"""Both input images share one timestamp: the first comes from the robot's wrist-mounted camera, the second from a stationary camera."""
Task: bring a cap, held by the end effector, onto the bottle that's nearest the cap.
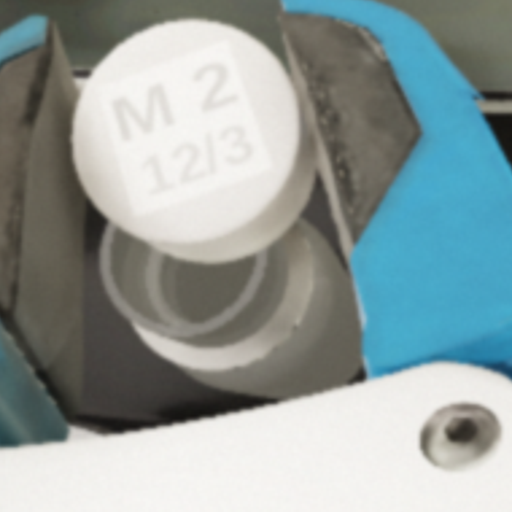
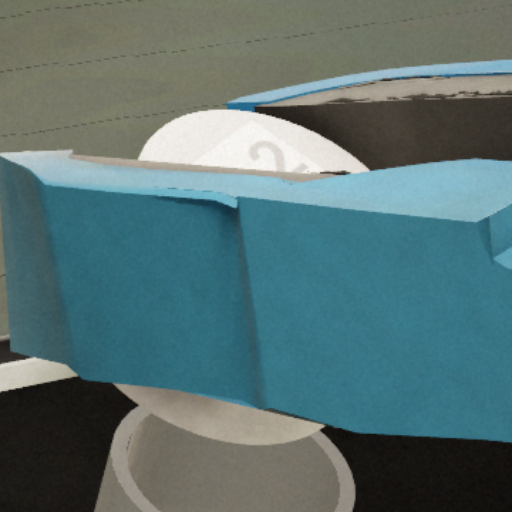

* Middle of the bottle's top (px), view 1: (181, 252)
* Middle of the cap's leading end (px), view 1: (212, 159)
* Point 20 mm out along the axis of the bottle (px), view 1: (150, 229)
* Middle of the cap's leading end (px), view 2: (211, 340)
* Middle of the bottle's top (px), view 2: (233, 470)
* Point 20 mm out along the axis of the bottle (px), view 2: (265, 361)
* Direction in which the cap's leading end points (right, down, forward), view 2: [-0.30, 0.71, 0.64]
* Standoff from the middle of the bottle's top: 8.1 mm
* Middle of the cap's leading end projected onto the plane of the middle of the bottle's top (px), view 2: (199, 383)
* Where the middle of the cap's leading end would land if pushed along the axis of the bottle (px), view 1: (221, 170)
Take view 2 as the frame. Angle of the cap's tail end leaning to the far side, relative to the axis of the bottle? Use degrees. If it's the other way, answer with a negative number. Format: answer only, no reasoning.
-1
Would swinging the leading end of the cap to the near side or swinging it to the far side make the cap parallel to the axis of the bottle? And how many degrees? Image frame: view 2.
Near side, 1 deg
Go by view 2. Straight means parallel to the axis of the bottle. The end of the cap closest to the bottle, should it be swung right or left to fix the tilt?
It should be swung right.
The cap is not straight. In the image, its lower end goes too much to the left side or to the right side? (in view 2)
left
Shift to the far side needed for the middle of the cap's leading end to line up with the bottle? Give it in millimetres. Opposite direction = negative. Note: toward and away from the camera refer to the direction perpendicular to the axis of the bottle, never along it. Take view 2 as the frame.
-17.0
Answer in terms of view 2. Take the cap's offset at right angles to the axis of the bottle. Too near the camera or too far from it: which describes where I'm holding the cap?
Too far from it.
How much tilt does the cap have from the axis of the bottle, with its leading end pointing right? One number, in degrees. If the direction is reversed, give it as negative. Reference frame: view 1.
-3
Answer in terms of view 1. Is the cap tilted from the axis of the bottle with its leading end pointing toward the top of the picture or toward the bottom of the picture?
Up
